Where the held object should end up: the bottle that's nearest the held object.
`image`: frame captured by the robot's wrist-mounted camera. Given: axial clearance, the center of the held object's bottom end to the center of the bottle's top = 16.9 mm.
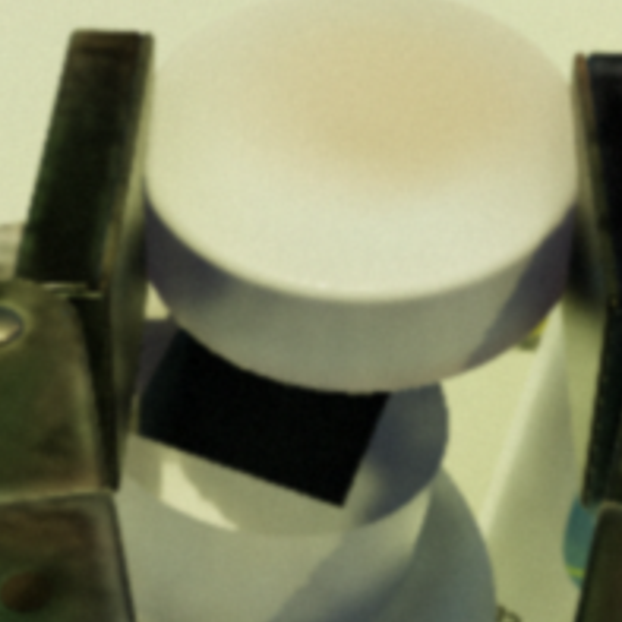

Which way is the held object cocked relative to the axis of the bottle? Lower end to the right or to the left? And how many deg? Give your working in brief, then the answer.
Lower end at [360, 225]
10 mm back along its center line: [361, 146]
If it were straight, that would be at [383, 139]
The difference has a component of 19.3 px to the left
At about 11.42 px/mm, that's 19.3 / 11.42 = 1.7 mm
Its back end leans asin(1.7 / 10) = 10° that way, so its lower end points to the right
So: Right, 10 degrees

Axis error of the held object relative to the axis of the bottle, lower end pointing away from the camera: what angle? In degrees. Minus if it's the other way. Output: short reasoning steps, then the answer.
If it were straight, the held object would be seen about 51° from end-on
It's seen about 44° from end-on
Its back end leans 51 - 44 = 7° nearer to the camera, so its lower end points further from the camera
So: 7

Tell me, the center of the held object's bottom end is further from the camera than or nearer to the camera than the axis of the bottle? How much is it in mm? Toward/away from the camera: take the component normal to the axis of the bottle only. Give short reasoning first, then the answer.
Lower end at [360, 225], bottle at [267, 394]
Gap along the axis ≈ 16.9 mm
Pushed straight on, it lands at [324, 358]
Its miss has a component of 48.5 px further from the camera
Scale that way ≈ 7.27 px/mm
Offset = 48.5 / 7.27 = 6.7 mm
So: Further, 6.7 mm

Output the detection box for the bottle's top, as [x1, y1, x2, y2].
[79, 269, 449, 537]

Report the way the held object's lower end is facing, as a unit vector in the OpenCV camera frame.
[-0.04, 0.70, 0.71]

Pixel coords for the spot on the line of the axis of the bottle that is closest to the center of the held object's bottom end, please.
[301, 259]
